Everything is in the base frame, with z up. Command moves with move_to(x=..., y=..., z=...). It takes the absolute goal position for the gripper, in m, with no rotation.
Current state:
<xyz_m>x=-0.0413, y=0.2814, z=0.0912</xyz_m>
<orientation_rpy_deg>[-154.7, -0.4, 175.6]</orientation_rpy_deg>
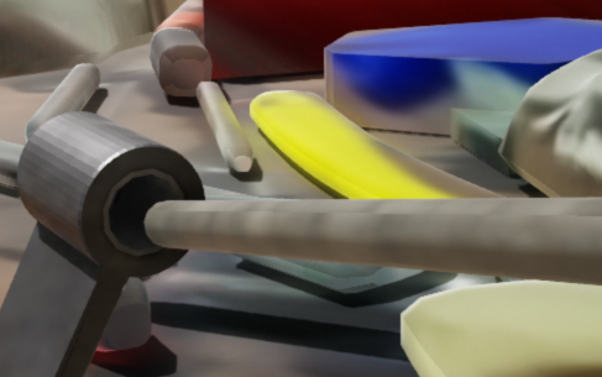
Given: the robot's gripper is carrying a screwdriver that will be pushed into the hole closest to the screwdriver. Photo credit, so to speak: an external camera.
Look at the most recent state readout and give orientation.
[-154.7, -0.4, 175.6]

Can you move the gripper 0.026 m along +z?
move_to(x=-0.0413, y=0.2814, z=0.1172)
